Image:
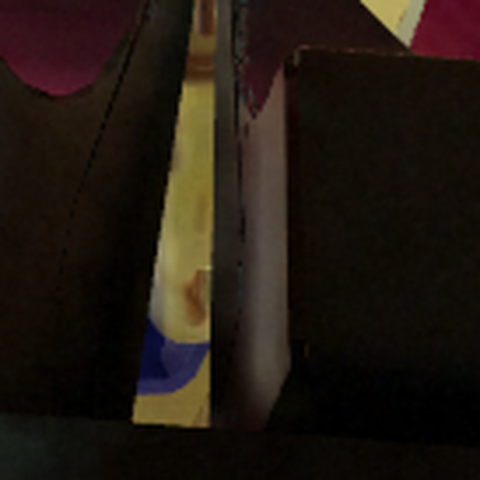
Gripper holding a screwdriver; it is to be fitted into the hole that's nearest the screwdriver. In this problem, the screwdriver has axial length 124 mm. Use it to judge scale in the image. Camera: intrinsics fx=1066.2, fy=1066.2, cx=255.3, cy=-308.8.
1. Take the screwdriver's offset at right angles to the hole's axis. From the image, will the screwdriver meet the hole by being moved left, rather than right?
Yes

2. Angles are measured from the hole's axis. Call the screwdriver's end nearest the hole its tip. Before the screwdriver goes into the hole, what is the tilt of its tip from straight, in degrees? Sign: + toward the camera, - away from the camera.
+3°

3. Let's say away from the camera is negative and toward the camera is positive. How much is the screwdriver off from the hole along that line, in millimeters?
-2.6 mm

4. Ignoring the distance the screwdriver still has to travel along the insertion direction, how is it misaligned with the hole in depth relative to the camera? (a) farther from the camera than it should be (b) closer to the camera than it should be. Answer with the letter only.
a

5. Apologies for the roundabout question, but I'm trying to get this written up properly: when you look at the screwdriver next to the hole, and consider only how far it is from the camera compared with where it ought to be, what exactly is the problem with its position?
It's too far from the camera

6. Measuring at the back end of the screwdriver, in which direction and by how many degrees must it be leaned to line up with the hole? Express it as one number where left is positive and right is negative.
-6°

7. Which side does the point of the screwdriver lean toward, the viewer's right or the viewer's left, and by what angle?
The viewer's right, 6°

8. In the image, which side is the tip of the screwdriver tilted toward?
Right
